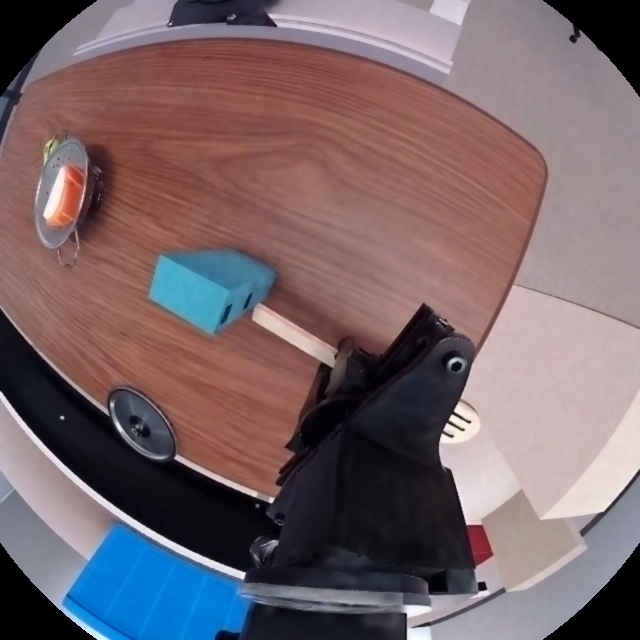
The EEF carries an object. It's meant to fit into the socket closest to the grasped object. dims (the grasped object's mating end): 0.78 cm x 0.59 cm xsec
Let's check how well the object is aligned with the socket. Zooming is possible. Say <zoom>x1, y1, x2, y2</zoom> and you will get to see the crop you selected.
<zoom>210, 270, 320, 380</zoom>
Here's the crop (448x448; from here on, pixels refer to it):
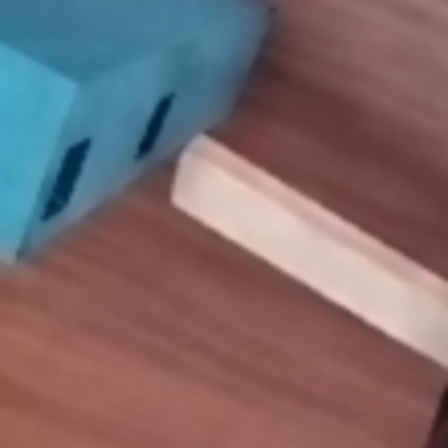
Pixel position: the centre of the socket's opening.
[154, 126]
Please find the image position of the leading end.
[180, 163]
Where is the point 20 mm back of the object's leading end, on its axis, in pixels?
[323, 249]
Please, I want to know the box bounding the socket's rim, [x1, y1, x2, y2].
[134, 92, 174, 161]
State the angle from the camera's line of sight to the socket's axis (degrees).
77°
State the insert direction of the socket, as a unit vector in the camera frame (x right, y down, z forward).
[-0.89, -0.45, -0.04]
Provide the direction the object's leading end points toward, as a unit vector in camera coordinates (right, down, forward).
[-0.86, -0.51, -0.05]
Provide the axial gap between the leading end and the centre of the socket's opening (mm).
6 mm
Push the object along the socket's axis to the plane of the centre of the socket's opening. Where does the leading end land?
[136, 141]
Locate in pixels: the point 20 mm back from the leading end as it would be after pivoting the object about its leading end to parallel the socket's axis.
[328, 238]
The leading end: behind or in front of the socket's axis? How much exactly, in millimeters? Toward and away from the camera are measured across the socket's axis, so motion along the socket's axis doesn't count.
Hard to tell from this view: somewhere between 12 mm in front and 2 mm in front. A closer look or another angle would help.
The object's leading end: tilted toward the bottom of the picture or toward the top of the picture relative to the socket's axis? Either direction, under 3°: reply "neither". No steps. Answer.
up
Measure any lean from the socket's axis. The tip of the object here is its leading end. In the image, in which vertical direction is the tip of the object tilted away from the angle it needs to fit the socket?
Up
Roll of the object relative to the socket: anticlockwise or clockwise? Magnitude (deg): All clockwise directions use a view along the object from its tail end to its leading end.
Unclear from this view: somewhere between 2° clockwise and 27° anticlockwise. A closer look or another angle would help.
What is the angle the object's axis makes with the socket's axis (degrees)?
4°
